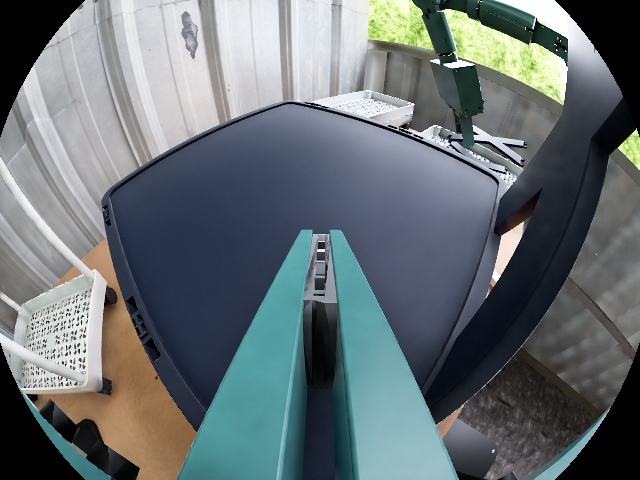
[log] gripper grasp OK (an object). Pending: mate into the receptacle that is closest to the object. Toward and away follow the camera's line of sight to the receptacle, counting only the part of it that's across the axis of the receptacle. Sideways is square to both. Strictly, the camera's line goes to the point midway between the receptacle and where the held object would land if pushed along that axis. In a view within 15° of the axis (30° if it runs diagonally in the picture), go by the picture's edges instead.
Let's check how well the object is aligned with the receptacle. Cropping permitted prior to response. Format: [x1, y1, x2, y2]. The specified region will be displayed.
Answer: [380, 30, 580, 230]
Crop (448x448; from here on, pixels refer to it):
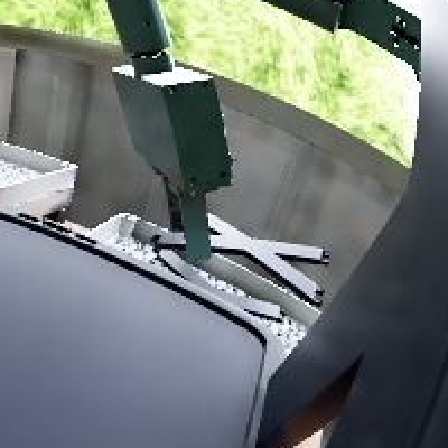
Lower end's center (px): (246, 250)
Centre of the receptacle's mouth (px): (219, 282)
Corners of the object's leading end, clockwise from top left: (145, 247), (188, 209), (328, 257), (320, 311)
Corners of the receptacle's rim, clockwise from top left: (71, 245), (124, 212), (332, 321), (334, 388)
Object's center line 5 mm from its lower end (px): (247, 245)
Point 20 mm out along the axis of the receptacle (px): (226, 265)
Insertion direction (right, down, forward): [0.01, 0.65, 0.76]
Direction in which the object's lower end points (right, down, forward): [0.19, 0.68, 0.71]

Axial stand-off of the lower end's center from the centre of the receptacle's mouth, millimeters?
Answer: Can't tell exactly at this size: probably 12 to 70 mm. A closer look would help.
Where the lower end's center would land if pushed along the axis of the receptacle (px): (232, 286)
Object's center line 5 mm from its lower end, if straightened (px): (248, 246)
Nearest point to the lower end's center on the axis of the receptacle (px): (233, 245)

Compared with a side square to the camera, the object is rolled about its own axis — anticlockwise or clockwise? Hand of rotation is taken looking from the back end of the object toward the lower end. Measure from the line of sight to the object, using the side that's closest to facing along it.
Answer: Clockwise

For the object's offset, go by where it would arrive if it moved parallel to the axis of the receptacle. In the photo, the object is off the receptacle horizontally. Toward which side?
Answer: The right side

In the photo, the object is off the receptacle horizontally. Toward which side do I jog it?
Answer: The left side

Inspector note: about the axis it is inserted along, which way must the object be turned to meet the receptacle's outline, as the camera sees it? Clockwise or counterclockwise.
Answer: counterclockwise
